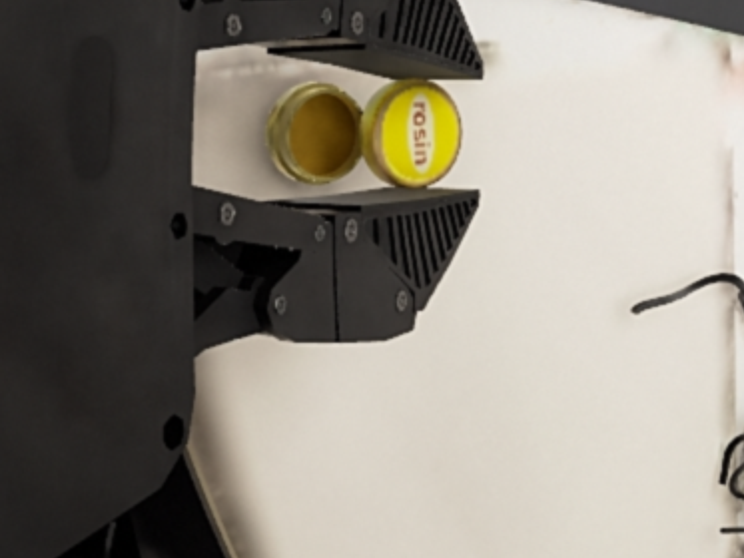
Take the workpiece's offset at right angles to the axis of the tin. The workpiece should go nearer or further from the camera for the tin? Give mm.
Nearer, 15.2 mm.

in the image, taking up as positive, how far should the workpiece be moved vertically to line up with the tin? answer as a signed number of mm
-4.0 mm

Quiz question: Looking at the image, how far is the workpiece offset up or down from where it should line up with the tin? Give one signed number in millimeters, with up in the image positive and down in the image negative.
+4.0 mm

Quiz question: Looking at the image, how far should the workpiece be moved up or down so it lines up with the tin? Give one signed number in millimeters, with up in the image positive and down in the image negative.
-4.0 mm

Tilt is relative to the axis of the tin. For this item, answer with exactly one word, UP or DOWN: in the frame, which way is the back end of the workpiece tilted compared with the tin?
UP

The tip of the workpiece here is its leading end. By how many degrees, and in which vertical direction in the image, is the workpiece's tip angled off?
4.4° down
